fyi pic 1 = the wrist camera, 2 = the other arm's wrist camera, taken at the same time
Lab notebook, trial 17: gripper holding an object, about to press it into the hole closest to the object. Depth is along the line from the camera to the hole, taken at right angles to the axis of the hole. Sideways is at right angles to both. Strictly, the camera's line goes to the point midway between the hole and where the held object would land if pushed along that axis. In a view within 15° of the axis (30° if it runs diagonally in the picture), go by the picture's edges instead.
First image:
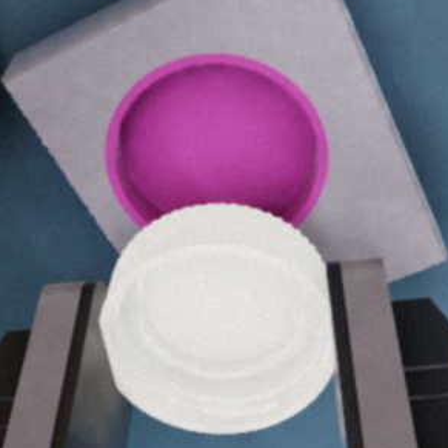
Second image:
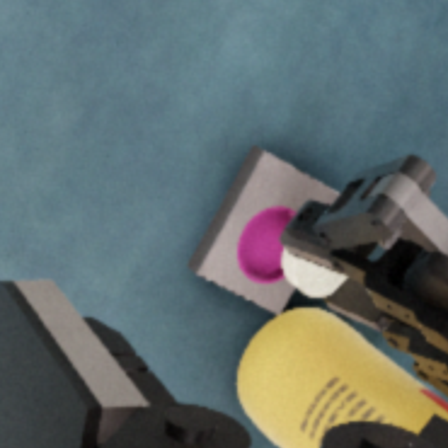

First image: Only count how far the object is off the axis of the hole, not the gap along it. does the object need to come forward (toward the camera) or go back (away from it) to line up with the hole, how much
forward, 6.6 mm
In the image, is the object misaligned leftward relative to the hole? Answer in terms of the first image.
No
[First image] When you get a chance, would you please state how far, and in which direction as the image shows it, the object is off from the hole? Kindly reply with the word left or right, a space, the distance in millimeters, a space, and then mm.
right 1.7 mm
